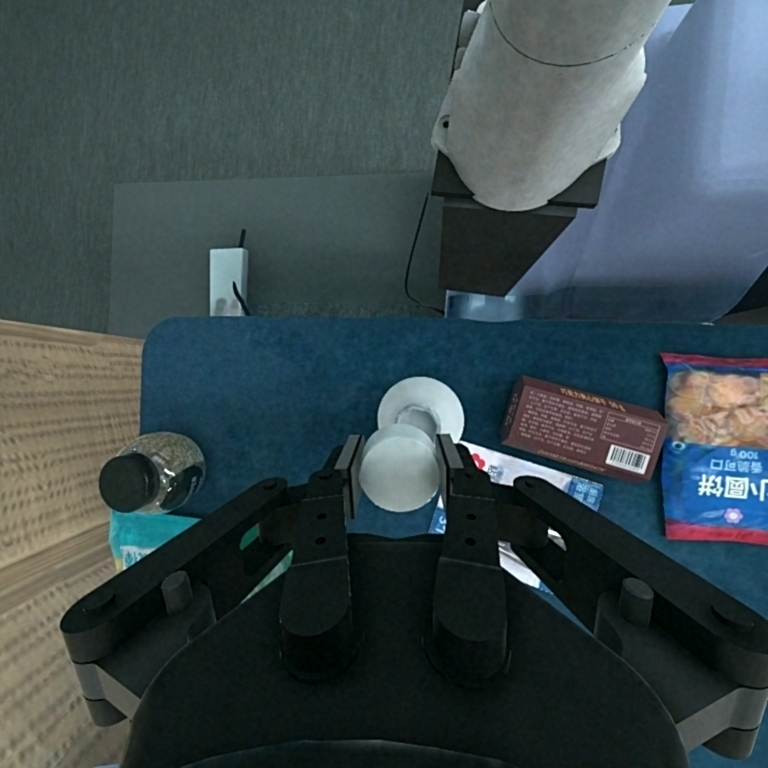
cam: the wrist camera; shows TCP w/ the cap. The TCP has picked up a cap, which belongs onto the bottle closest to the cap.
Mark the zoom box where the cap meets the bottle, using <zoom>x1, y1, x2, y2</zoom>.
<zoom>340, 380, 500, 540</zoom>
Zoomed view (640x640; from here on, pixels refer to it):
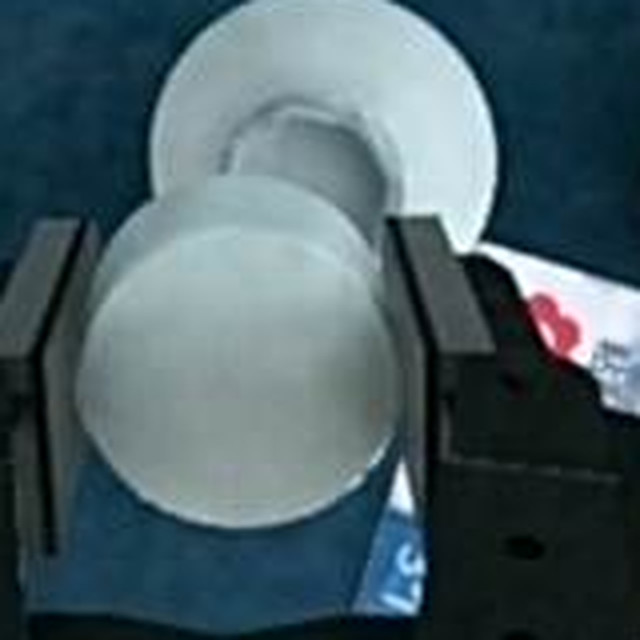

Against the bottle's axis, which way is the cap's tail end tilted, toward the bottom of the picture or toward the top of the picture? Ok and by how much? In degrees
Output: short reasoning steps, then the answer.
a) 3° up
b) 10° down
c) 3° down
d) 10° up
Leading end at (238, 316)
10 mm back along its center line: (238, 354)
If it were straight, that would be at (228, 339)
The difference has a component of 14.6 px toward the bottom of the picture
At about 8.78 px/mm, that's 14.6 / 8.78 = 1.7 mm
Its tail end leans asin(1.7 / 10) = 10° that way, so its leading end points toward the top of the picture
Final answer: b

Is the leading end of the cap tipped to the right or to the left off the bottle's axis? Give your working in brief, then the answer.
Leading end at (238, 316)
10 mm back along its center line: (238, 354)
If it were straight, that would be at (228, 339)
The difference has a component of 9.6 px to the right
At about 8.79 px/mm, that's 9.6 / 8.79 = 1.1 mm
Its tail end leans asin(1.1 / 10) = 6° that way, so its leading end points to the left
Final answer: left

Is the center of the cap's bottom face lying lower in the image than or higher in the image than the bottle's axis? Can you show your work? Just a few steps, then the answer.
Leading end at (238, 316), bottle at (305, 198)
Gap along the axis ≈ 50.0 mm
Pushed straight on, it lands at (271, 235)
Its miss has a component of 38.0 px toward the bottom of the picture
Scale that way ≈ 6.19 px/mm
Offset = 38.0 / 6.19 = 6.1 mm
Final answer: lower
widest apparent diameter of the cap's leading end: 297 px
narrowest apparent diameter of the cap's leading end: 276 px
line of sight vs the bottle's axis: 10°
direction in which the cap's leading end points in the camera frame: [0.05, -0.19, 0.98]
